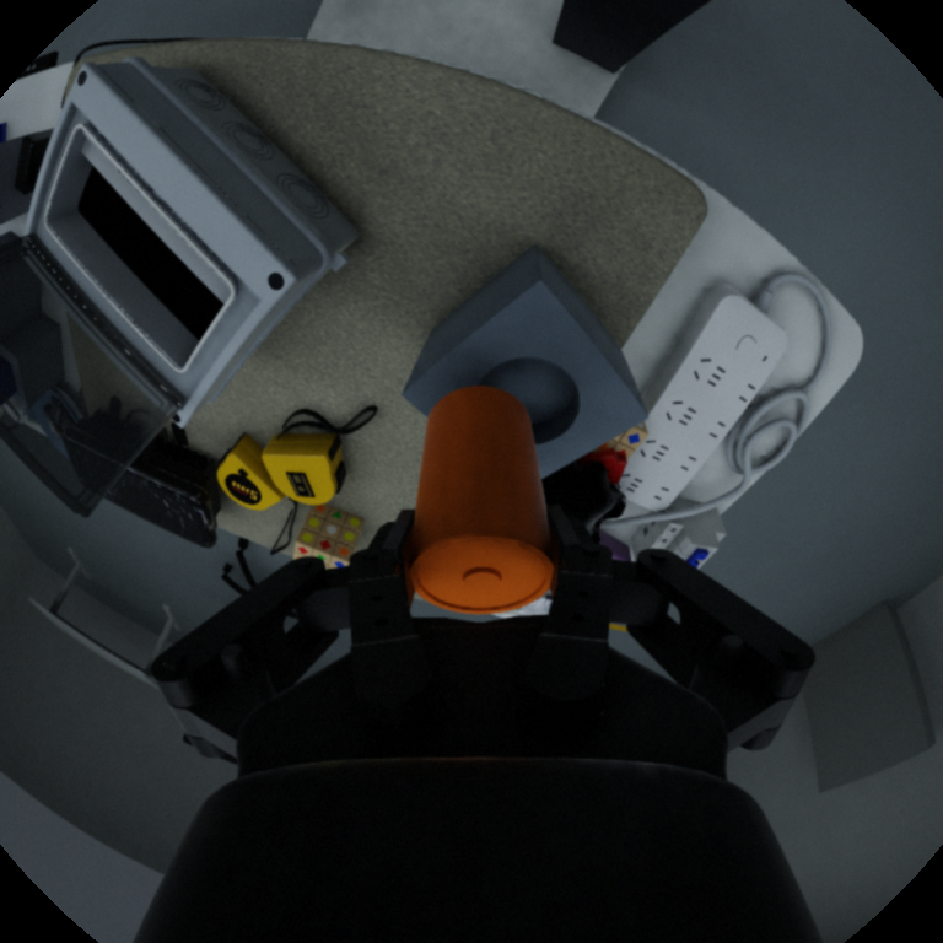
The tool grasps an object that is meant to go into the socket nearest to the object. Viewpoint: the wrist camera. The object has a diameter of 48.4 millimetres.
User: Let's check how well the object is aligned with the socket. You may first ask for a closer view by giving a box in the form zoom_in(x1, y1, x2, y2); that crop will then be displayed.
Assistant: zoom_in(220, 260, 590, 630)
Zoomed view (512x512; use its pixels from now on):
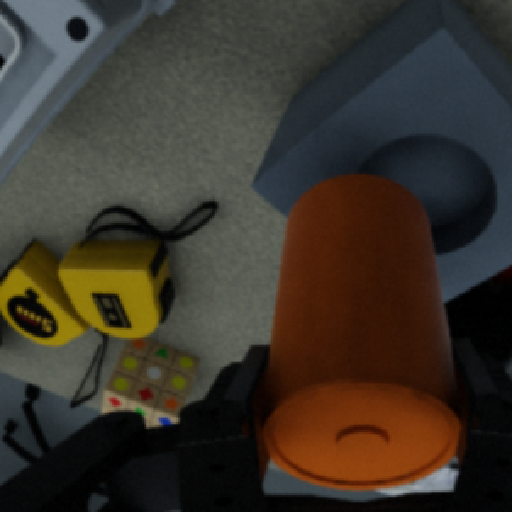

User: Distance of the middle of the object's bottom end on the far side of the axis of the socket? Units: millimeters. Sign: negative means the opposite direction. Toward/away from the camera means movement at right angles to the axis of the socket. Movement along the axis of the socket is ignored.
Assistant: +2

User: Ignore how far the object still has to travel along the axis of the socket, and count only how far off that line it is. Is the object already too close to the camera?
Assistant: No

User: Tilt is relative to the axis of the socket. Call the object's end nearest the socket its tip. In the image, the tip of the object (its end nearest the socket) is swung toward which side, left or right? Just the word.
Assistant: left

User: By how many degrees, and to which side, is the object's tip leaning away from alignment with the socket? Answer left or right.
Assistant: 6 degrees, left

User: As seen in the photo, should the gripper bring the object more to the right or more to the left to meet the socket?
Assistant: It should bring it more to the right.

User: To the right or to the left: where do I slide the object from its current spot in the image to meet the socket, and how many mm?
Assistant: To the right, 22 mm

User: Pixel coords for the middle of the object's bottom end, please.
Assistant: (357, 234)

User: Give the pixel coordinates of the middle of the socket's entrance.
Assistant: (424, 199)

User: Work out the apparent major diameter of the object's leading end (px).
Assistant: 144 px

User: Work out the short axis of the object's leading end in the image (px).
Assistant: 115 px

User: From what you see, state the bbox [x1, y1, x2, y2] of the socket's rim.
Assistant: [352, 136, 496, 255]

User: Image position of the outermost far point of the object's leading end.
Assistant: (356, 288)

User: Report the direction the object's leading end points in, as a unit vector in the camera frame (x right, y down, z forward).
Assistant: [0.00, -0.68, 0.73]

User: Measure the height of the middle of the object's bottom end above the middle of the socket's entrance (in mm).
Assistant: 22 mm

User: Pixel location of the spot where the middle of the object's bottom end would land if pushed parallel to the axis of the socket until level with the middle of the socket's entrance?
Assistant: (363, 199)

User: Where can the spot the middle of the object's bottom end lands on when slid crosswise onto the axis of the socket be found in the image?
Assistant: (424, 235)

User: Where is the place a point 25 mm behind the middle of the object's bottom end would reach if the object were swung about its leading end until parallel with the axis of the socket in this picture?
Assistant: (350, 285)
